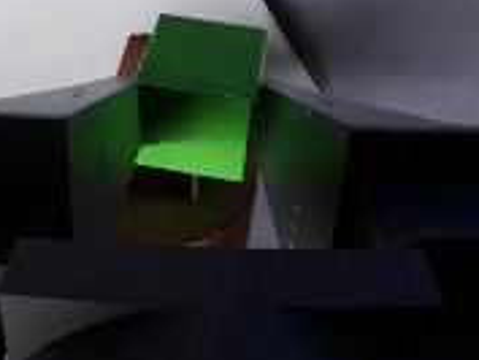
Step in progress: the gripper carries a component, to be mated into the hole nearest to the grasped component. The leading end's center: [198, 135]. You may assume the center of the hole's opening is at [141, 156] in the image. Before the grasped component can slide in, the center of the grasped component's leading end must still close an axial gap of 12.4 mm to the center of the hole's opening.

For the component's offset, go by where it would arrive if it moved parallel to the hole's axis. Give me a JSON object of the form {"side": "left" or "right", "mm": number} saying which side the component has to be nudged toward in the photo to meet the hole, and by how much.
{"side": "left", "mm": 14.6}
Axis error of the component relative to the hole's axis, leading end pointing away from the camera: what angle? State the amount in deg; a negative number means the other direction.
2
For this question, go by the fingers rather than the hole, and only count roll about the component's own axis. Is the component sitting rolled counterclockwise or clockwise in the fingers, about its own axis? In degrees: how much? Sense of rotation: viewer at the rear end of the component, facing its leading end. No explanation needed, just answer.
10° clockwise
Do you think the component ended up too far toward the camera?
Yes
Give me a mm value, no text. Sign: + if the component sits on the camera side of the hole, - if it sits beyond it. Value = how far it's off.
4.2
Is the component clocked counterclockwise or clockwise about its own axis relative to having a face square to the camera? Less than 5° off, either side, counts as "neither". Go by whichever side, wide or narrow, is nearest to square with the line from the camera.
clockwise
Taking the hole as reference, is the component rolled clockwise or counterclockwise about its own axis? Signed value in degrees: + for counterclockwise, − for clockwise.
-11
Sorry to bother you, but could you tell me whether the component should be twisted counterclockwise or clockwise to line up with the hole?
Counterclockwise
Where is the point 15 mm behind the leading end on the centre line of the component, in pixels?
[201, 91]
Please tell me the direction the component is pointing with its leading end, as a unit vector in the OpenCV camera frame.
[-0.05, 0.77, 0.63]
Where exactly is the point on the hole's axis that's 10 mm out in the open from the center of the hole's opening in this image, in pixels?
[141, 129]
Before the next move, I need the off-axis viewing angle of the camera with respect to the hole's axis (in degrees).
45
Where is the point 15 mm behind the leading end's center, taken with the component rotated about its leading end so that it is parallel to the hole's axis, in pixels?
[201, 89]
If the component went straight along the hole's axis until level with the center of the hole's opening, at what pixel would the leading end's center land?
[196, 169]
